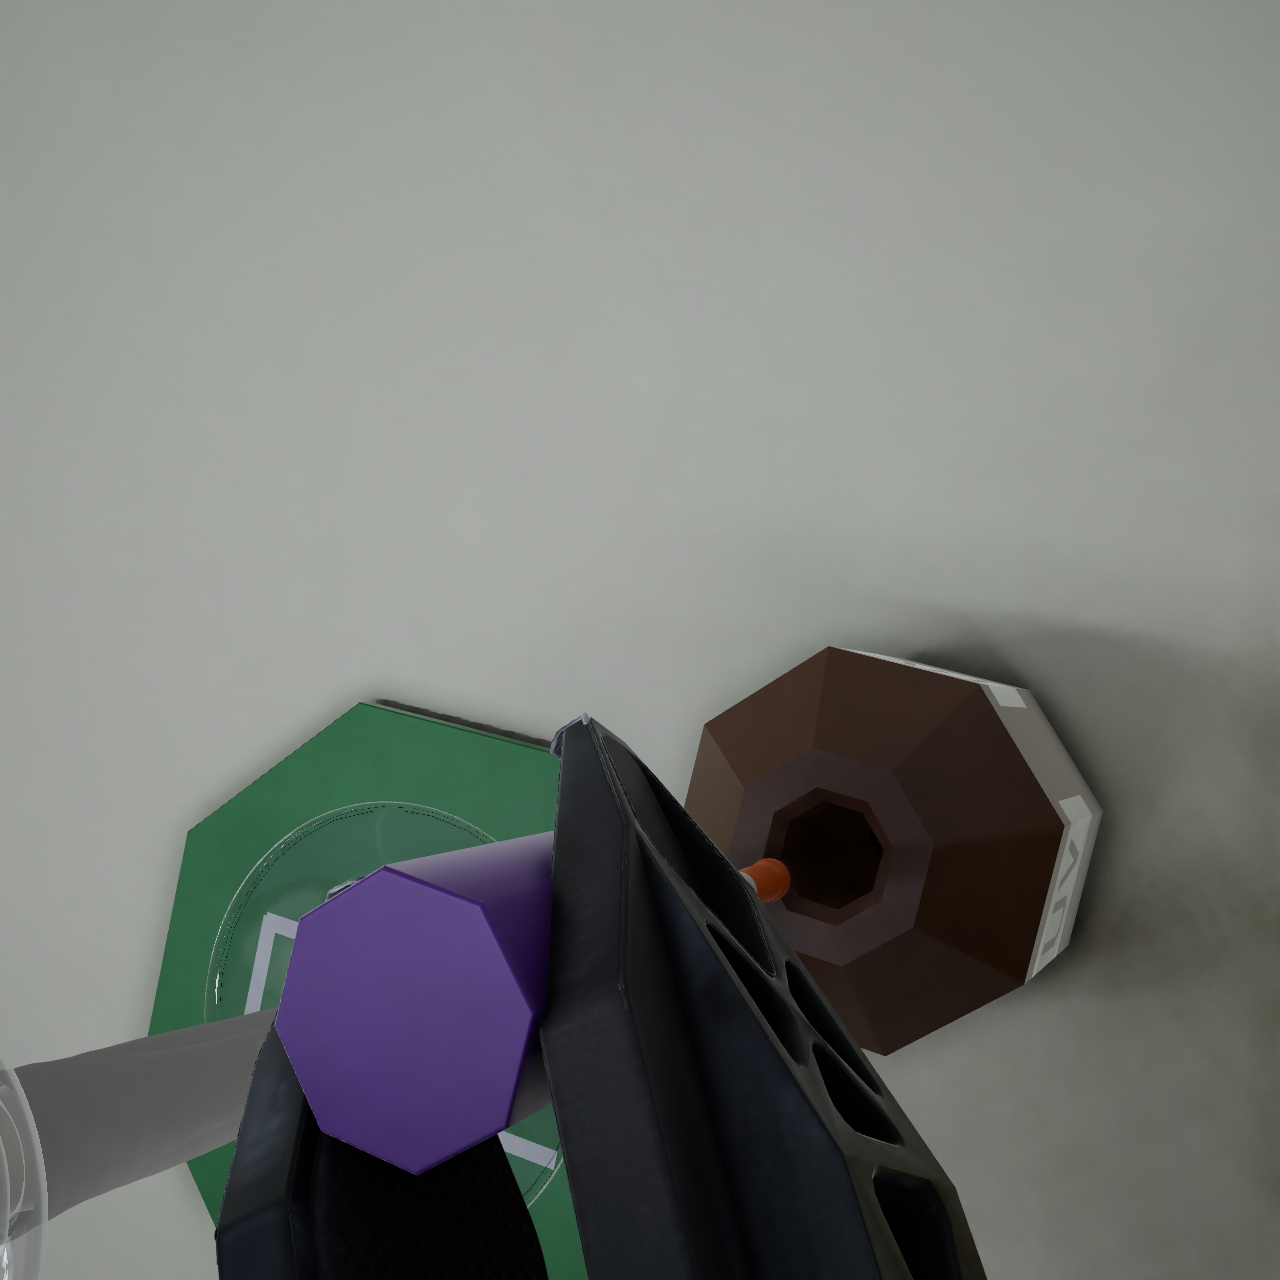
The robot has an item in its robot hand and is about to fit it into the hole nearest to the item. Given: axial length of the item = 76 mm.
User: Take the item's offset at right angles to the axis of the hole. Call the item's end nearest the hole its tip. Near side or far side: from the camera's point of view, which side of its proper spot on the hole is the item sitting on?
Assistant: Far side
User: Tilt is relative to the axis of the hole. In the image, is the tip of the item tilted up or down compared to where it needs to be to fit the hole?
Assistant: up
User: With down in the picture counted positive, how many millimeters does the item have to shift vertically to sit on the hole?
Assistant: -0.7 mm
